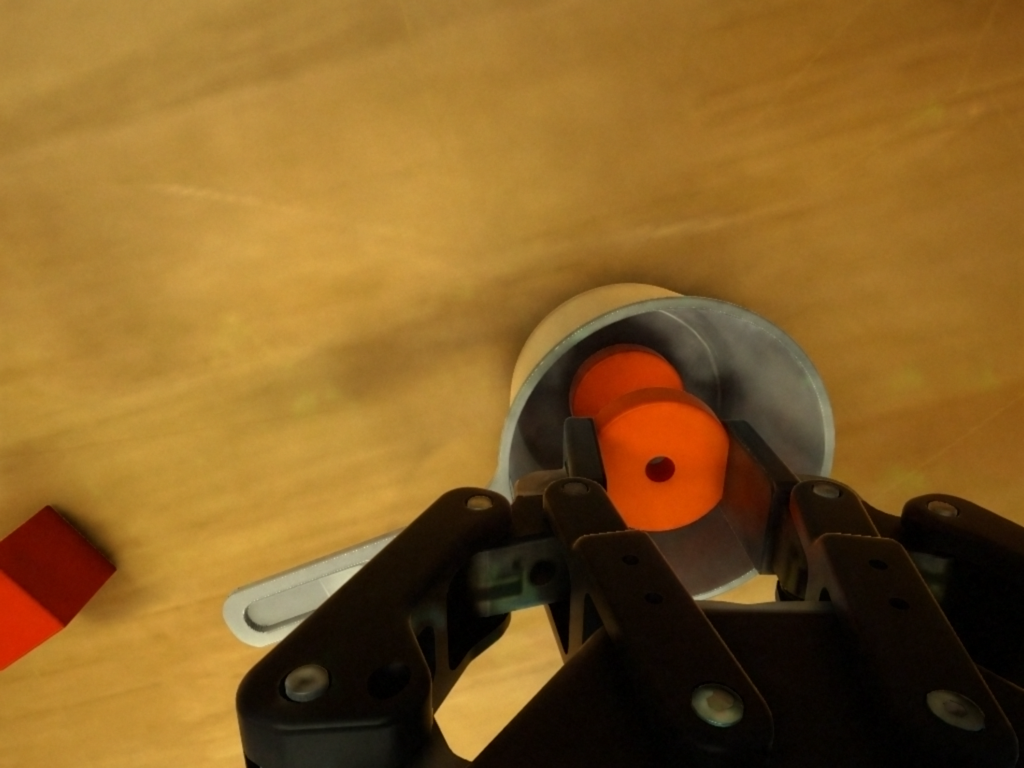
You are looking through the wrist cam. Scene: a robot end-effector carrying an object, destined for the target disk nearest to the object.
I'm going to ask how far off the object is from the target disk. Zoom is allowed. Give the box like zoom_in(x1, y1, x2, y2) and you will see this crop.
zoom_in(510, 270, 760, 520)
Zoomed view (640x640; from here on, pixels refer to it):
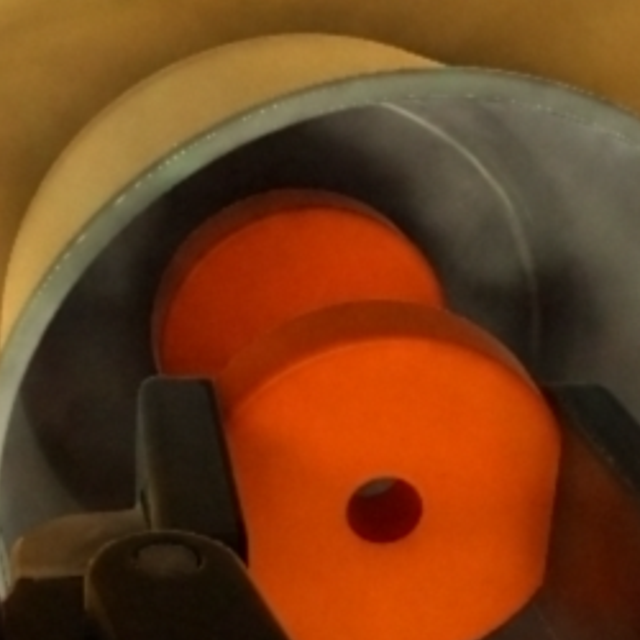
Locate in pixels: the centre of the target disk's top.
(306, 348)
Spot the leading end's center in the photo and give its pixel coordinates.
(364, 462)
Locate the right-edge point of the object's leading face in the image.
(546, 465)
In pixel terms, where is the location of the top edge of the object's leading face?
(379, 295)
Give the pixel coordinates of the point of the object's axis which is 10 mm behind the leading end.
(383, 511)
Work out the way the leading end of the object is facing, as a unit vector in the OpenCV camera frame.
[0.02, -0.37, 0.93]
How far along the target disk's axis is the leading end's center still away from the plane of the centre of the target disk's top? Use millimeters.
40.8 mm
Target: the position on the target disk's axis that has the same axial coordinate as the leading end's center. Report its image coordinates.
(393, 483)
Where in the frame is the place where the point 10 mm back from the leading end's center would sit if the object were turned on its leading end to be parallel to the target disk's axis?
(390, 504)
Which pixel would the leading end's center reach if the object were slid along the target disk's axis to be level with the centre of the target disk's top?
(282, 331)
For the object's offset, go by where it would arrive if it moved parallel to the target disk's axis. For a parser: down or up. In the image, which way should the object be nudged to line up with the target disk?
down
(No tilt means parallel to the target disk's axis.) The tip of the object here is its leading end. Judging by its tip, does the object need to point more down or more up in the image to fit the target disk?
down
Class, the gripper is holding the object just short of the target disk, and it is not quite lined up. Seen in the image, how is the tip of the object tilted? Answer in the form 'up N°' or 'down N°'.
up 4°
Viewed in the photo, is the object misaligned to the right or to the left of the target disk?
Left
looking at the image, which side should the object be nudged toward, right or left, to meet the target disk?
right
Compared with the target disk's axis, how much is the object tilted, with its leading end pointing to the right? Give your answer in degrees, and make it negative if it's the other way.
4
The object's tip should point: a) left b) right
a
